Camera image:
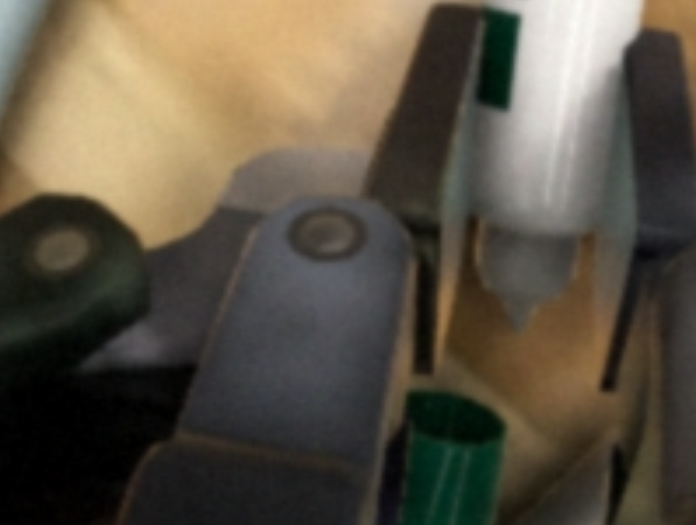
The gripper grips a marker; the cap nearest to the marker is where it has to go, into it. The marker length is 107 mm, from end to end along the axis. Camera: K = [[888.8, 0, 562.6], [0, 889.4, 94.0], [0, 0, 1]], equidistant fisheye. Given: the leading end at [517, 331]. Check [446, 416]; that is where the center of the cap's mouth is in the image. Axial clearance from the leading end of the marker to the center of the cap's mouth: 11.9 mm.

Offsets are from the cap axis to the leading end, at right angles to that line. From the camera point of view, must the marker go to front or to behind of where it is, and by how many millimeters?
To front, 3 mm
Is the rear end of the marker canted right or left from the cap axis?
left
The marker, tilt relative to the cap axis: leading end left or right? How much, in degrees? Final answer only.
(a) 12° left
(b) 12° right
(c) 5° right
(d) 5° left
c
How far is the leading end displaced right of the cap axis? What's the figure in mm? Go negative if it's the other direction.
+6
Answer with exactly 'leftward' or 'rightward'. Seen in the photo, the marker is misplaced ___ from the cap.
rightward
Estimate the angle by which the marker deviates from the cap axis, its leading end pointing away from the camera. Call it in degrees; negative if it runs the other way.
+8
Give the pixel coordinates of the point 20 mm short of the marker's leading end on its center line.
[540, 174]
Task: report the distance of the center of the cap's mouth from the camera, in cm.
11.0 cm
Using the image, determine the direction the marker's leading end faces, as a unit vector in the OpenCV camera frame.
[-0.15, 0.97, 0.19]
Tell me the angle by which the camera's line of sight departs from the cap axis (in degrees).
65
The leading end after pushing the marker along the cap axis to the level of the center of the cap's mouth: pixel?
[495, 417]
